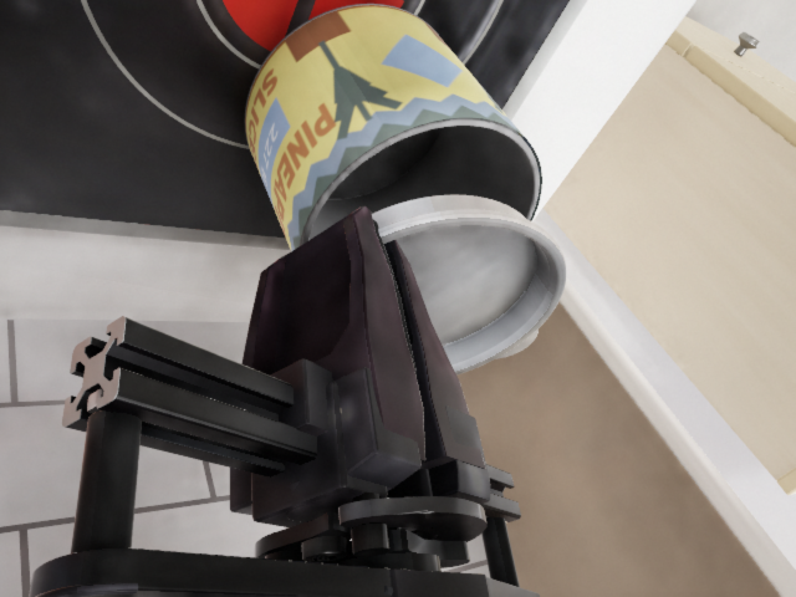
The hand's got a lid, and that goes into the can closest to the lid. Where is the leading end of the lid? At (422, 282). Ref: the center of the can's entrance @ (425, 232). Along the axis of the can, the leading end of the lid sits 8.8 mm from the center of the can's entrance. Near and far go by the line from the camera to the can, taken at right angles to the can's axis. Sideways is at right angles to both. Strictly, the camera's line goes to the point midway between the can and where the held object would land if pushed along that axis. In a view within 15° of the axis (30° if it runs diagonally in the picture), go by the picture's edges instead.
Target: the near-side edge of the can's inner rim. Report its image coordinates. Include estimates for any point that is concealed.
(381, 150)
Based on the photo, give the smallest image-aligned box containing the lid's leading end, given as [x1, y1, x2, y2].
[301, 194, 539, 349]
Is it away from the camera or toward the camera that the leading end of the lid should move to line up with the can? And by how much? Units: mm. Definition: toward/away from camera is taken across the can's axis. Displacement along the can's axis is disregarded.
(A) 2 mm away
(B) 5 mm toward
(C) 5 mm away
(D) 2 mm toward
B
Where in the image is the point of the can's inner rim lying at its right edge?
(533, 169)
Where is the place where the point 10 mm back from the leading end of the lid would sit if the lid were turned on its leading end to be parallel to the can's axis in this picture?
(439, 313)
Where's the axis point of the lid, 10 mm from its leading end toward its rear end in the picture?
(432, 316)
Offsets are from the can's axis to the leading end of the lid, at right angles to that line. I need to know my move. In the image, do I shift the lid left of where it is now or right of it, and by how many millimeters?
Right of it, 7 mm
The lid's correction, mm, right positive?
7 mm
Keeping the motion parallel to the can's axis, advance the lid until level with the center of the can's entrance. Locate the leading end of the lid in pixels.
(408, 257)
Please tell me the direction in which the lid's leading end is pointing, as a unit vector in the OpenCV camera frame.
[-0.21, -0.79, 0.58]
